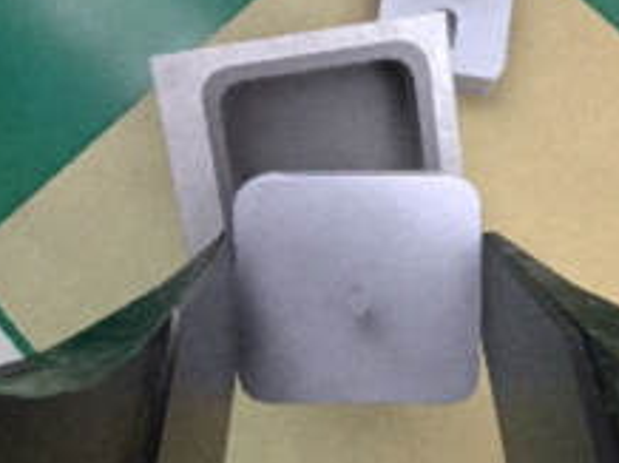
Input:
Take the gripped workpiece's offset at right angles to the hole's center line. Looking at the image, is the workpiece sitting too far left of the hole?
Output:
No
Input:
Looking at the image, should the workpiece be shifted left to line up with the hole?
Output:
Yes
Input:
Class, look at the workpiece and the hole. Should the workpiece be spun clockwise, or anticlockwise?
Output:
anticlockwise
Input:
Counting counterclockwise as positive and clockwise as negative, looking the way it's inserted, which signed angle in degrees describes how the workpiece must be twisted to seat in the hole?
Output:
8°
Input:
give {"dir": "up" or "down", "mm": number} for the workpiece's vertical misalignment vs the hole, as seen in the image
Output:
{"dir": "down", "mm": 25.2}
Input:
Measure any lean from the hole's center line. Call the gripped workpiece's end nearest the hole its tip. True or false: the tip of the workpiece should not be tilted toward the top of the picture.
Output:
False
